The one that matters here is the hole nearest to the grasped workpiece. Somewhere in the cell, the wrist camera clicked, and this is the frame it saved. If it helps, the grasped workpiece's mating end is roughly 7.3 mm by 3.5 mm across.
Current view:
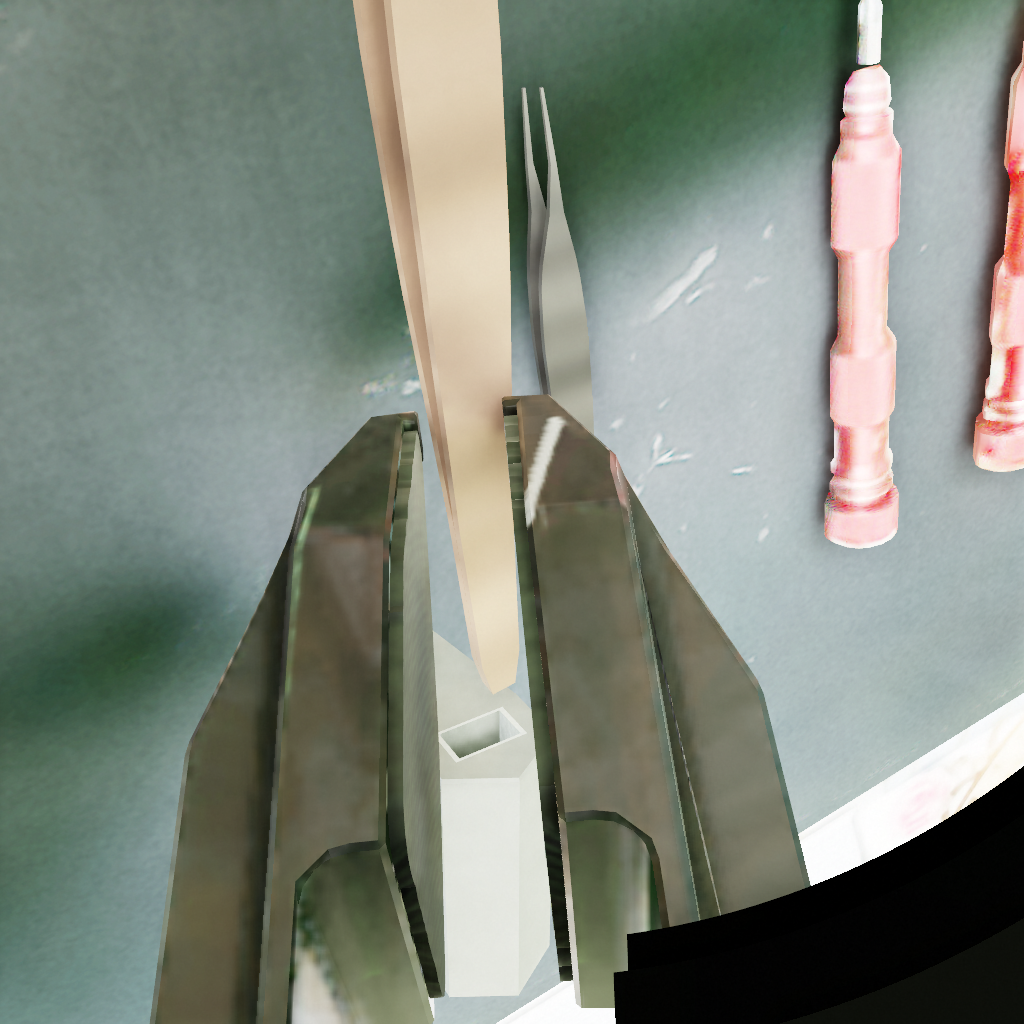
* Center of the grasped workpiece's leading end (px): [498, 682]
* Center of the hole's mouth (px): [480, 733]
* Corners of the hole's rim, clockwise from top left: [439, 734], [499, 710], [520, 733], [459, 758]
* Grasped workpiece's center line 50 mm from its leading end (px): [460, 338]
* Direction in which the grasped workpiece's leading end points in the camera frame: [0.07, 0.75, 0.66]
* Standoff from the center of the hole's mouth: 10.7 mm
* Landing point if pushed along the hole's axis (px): [499, 748]

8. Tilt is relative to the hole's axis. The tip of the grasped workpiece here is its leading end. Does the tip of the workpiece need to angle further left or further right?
Further left

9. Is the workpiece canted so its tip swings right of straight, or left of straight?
Right

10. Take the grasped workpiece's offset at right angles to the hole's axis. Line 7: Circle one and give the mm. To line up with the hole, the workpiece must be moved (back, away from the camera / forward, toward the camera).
Back, away from the camera, 2.9 mm

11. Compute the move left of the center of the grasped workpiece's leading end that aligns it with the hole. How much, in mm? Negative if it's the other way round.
2.5

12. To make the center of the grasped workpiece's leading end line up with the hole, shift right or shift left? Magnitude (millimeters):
Left, 2.5 mm

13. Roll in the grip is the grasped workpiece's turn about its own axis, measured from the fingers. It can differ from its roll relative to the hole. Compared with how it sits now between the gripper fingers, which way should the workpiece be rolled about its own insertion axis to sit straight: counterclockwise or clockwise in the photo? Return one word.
clockwise

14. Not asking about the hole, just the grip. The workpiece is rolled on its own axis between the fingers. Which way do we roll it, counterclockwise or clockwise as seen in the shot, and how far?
Clockwise, 29°

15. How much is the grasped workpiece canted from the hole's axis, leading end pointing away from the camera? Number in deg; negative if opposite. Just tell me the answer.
11

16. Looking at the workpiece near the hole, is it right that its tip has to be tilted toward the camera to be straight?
Yes
